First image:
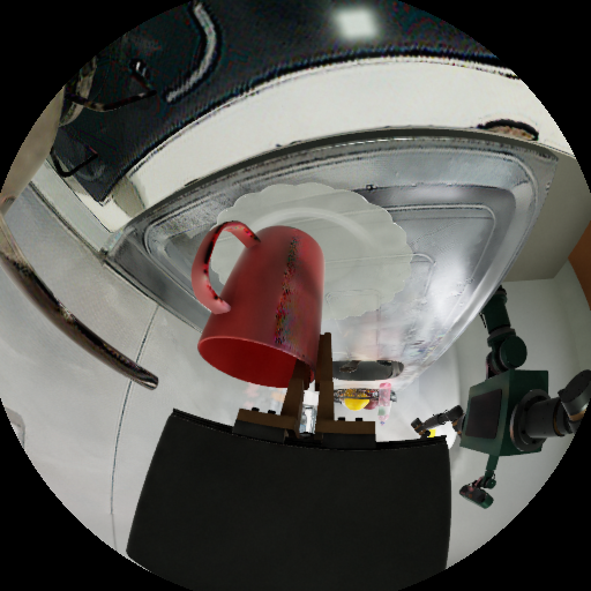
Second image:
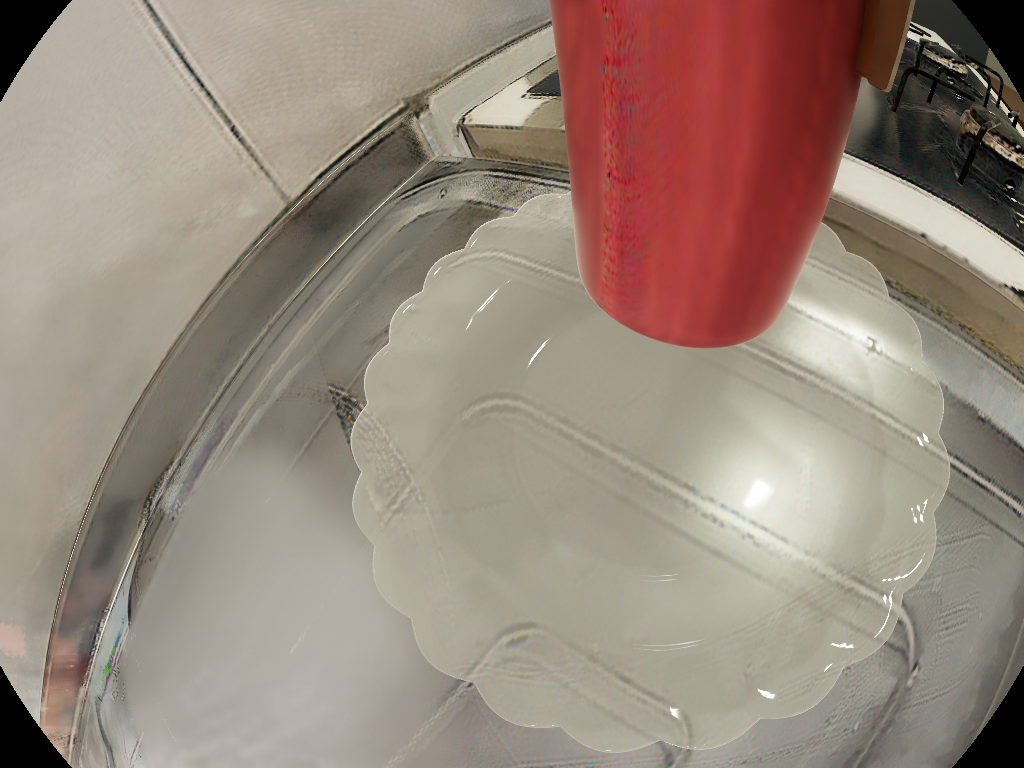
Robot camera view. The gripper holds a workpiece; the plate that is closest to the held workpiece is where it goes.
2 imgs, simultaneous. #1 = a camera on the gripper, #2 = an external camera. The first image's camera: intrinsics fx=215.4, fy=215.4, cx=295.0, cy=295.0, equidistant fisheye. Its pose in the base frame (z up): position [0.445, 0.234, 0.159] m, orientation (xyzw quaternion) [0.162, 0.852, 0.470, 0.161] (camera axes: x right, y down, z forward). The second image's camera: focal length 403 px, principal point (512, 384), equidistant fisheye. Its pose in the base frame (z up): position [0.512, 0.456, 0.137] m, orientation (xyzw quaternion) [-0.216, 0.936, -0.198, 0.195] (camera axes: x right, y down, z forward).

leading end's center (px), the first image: (284, 258)
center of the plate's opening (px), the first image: (307, 276)
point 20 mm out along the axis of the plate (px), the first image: (305, 292)
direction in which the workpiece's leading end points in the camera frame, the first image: [0.15, -0.74, 0.65]
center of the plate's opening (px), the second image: (658, 381)
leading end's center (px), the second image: (682, 269)
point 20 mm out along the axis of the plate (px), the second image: (660, 347)
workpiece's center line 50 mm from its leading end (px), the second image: (700, 133)
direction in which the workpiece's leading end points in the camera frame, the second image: [0.15, 0.58, 0.80]
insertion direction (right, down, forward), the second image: [0.28, 0.45, 0.85]
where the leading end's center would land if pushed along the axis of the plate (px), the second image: (681, 283)
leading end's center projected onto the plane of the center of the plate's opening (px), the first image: (285, 252)

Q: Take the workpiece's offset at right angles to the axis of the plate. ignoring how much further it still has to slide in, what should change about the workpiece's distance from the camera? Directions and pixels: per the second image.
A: make it closer

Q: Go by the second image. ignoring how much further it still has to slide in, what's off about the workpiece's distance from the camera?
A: it's too far

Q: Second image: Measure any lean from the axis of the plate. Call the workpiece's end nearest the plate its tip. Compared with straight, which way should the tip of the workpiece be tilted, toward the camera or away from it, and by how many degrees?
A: Away from the camera, 9°

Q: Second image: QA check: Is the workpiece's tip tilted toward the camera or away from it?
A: The tip is tilted 9° toward the camera.

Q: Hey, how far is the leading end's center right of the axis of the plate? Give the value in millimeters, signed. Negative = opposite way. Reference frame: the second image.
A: 5

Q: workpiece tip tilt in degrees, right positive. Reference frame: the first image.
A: 3
